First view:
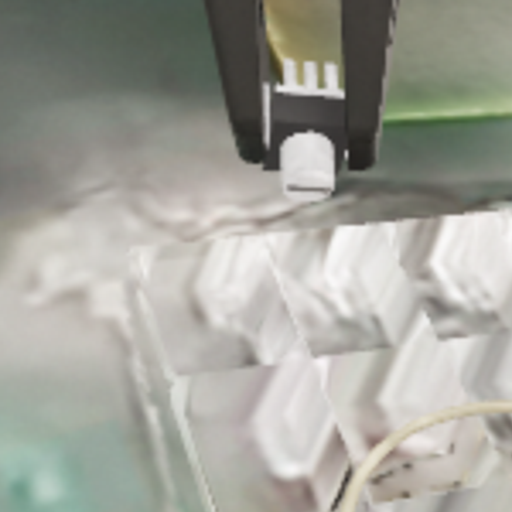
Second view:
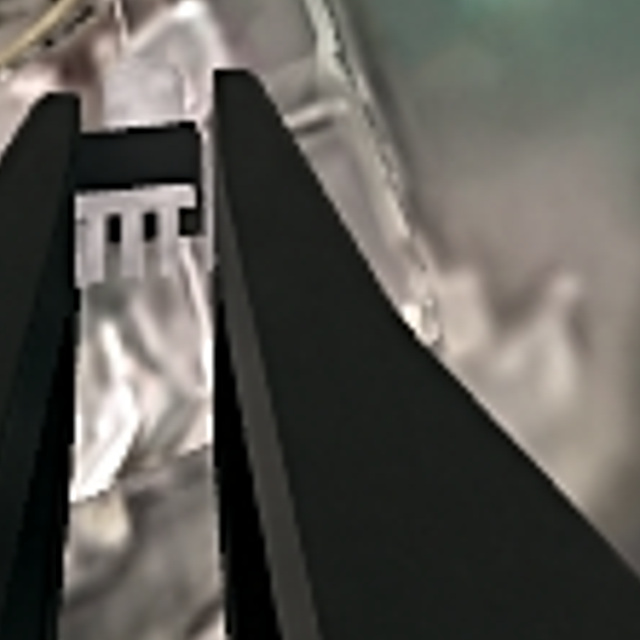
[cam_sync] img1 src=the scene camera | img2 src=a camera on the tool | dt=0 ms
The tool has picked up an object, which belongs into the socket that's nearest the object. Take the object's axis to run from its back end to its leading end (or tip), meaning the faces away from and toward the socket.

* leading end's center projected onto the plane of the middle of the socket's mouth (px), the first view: (263,304)
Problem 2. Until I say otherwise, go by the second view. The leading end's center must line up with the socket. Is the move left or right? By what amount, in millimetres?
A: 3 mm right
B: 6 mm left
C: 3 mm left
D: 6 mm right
D
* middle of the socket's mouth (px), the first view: (216,303)
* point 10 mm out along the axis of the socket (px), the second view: (273,218)
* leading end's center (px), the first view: (299,158)
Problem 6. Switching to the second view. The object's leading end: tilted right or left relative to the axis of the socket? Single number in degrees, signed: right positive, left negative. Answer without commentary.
-1
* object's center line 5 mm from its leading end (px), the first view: (306,133)
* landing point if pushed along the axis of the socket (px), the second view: (226,247)
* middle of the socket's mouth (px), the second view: (293,233)
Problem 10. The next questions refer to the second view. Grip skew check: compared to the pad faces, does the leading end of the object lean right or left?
right
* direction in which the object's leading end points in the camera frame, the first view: [-0.22, 0.66, 0.72]
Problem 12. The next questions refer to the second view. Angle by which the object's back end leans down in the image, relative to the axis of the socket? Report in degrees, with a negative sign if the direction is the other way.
-13
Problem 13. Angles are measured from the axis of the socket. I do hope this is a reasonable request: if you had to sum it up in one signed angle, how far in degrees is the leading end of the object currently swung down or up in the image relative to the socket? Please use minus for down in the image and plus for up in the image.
-13°
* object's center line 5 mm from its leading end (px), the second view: (144,182)
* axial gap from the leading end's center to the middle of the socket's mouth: 25 mm
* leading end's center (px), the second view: (159,208)
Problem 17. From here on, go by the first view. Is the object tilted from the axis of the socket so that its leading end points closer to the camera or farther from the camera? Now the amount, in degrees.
13° farther
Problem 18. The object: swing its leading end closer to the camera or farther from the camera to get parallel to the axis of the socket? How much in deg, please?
13° closer
